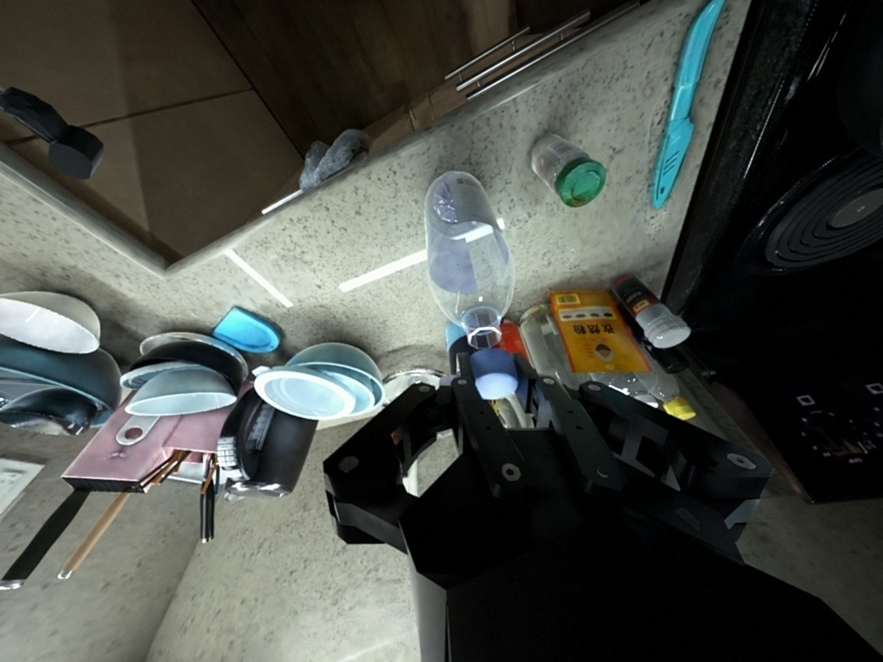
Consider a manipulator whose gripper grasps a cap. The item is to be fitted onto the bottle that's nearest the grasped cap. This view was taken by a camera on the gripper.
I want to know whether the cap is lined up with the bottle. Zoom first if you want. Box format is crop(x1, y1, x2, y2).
crop(440, 290, 560, 410)
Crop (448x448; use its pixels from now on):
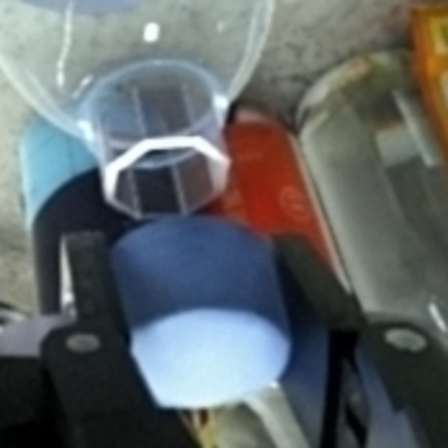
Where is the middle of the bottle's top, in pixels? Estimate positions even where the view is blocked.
[166, 181]
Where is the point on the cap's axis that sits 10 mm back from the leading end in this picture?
[193, 318]
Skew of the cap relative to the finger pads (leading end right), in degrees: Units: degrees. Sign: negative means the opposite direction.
1
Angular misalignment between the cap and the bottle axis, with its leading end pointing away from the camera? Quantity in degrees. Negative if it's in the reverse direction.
4
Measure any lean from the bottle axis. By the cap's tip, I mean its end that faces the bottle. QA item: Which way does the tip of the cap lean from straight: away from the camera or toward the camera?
The tip leans 4° away from the camera.
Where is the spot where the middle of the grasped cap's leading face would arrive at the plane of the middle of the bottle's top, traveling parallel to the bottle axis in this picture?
[164, 176]
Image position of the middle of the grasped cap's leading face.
[185, 271]
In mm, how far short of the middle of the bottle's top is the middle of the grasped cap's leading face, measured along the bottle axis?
22 mm
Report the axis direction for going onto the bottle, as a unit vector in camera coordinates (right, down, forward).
[-0.05, -0.74, 0.67]
